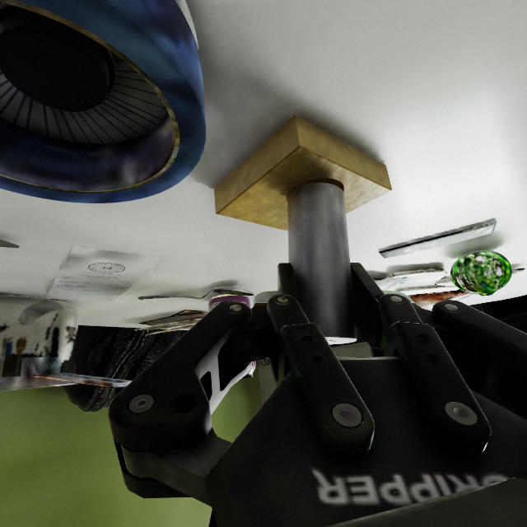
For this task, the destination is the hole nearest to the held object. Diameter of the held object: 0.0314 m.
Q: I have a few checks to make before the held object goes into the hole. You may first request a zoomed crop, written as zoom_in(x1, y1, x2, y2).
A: zoom_in(200, 80, 470, 350)
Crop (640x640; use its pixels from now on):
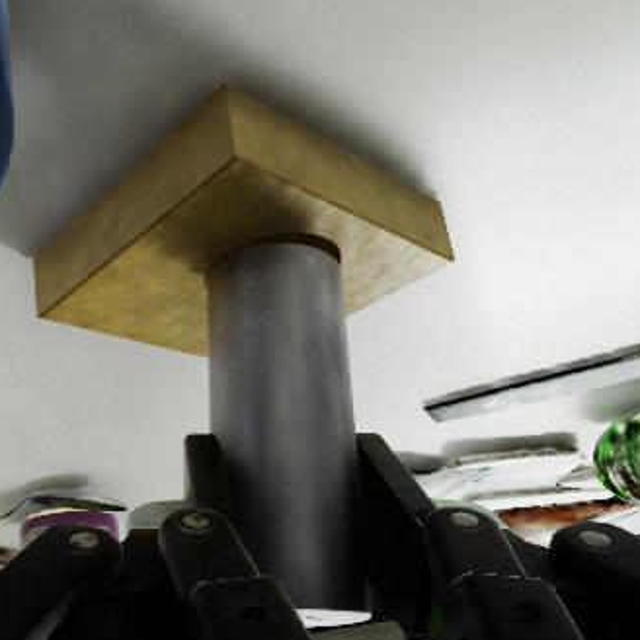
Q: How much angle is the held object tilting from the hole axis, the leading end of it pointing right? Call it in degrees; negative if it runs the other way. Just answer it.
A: 6
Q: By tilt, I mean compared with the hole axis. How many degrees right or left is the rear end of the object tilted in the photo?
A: 6° left.
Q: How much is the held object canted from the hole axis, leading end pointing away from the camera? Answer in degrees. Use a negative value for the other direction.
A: 4
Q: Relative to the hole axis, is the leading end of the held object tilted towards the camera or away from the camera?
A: away
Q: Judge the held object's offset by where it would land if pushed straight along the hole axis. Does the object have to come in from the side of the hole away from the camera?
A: No
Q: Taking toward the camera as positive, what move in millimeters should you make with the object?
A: -5.3 mm
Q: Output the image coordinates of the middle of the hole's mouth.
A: (271, 271)
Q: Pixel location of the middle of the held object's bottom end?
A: (273, 281)
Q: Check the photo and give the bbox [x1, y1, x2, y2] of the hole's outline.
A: [203, 232, 341, 304]
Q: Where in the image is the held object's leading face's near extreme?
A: (267, 244)
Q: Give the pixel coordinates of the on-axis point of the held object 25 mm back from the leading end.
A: (278, 378)
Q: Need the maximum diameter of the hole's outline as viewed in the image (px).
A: 140
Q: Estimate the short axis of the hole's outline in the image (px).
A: 66
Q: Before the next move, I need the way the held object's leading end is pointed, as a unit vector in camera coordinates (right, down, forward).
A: [0.01, -0.94, 0.34]
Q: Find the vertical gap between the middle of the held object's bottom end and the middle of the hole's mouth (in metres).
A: 0.0057
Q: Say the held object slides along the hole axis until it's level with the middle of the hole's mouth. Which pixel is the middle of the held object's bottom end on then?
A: (269, 260)
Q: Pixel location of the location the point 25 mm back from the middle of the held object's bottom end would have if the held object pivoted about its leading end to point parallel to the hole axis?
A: (290, 379)
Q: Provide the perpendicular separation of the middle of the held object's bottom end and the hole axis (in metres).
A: 0.0053
